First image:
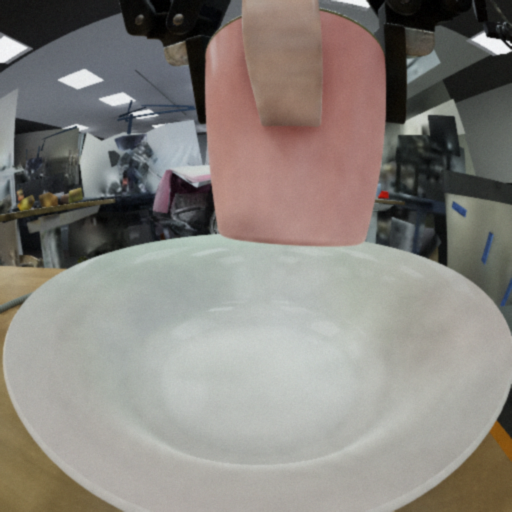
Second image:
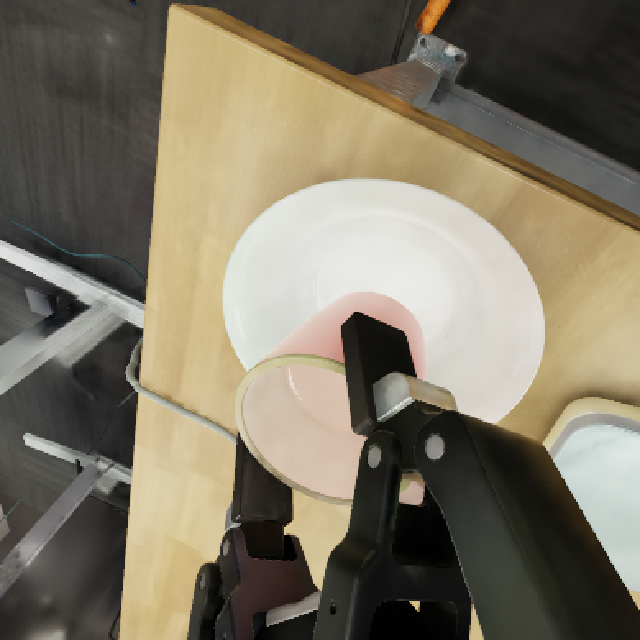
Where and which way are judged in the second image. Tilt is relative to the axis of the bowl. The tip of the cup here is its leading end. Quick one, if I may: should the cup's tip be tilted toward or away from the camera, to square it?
Toward

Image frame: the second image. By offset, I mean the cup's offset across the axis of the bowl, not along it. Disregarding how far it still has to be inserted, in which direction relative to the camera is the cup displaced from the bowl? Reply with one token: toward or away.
toward

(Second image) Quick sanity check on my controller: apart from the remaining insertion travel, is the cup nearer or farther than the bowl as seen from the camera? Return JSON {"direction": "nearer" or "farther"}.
{"direction": "nearer"}

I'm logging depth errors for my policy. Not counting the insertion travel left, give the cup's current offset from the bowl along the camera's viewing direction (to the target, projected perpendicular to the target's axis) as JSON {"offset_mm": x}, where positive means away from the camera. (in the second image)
{"offset_mm": -11.3}

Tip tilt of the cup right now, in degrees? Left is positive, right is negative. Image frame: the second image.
-5°

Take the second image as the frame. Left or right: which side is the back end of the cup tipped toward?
Left
